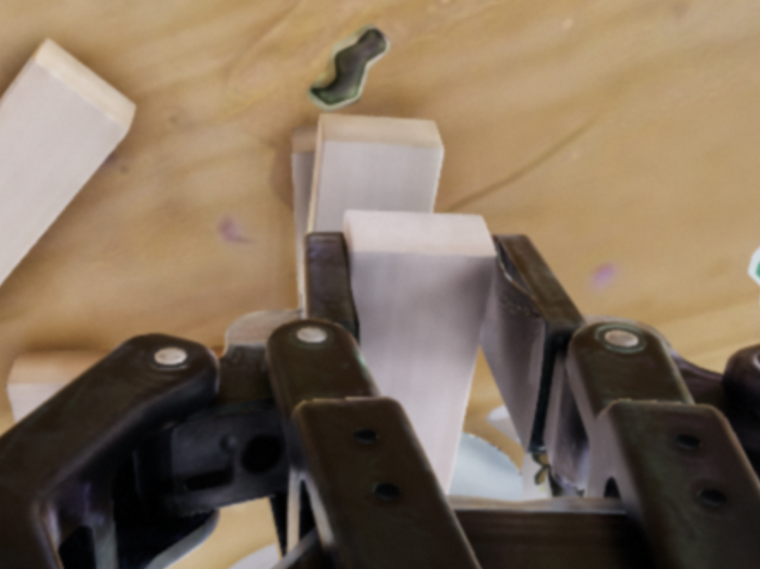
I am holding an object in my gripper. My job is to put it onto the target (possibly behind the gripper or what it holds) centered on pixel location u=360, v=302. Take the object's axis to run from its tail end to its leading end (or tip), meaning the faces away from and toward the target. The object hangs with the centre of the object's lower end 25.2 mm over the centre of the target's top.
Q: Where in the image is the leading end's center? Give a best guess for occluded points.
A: (389, 378)
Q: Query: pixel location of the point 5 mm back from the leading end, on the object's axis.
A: (391, 394)
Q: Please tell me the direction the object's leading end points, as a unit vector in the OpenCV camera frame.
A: [0.01, -0.56, 0.83]
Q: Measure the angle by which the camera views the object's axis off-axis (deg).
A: 39
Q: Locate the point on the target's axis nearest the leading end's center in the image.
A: (369, 373)
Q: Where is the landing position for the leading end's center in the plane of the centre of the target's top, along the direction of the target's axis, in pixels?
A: (378, 307)
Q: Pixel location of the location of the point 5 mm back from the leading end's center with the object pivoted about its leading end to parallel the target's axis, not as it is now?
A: (391, 394)
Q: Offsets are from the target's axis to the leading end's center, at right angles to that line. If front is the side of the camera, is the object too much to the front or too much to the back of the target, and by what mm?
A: Too much to the back, 1.9 mm.
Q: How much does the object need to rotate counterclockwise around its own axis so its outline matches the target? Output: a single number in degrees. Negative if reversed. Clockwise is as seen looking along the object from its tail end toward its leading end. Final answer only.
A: -1
